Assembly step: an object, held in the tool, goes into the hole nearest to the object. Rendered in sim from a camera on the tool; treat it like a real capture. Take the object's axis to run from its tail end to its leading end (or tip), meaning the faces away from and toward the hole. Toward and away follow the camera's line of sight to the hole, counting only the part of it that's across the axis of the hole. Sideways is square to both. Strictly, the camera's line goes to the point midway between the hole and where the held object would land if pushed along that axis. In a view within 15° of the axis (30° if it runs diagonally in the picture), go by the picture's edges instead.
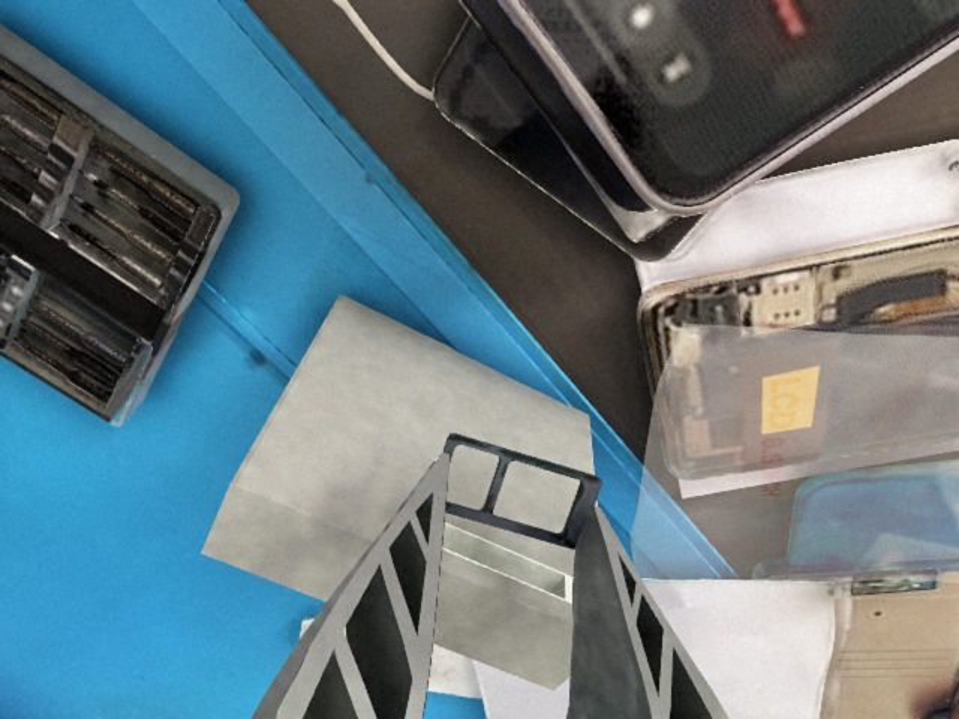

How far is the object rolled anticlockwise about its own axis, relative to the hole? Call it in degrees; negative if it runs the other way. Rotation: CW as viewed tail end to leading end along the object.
6
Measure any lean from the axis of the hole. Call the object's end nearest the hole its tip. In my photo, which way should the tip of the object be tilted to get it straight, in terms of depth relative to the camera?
Away from the camera
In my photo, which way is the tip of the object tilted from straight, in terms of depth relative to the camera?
Toward the camera
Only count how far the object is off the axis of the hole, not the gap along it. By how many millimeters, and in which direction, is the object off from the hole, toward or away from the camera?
12.2 mm toward the camera
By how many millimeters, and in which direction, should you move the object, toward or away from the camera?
12.2 mm away from the camera
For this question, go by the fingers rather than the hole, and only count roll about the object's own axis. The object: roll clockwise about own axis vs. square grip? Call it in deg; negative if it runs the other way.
2
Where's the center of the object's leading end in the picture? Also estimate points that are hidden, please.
[503, 529]
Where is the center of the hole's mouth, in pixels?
[493, 556]
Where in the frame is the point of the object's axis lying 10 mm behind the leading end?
[521, 479]
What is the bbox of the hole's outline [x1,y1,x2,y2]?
[414, 512, 565, 599]
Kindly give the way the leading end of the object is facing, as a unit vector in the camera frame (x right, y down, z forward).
[-0.34, 0.94, 0.07]
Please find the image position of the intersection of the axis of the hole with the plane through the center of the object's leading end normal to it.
[536, 503]
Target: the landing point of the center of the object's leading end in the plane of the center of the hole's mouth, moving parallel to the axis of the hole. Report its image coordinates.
[459, 584]
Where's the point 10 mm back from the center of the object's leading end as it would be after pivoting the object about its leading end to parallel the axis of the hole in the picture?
[530, 495]
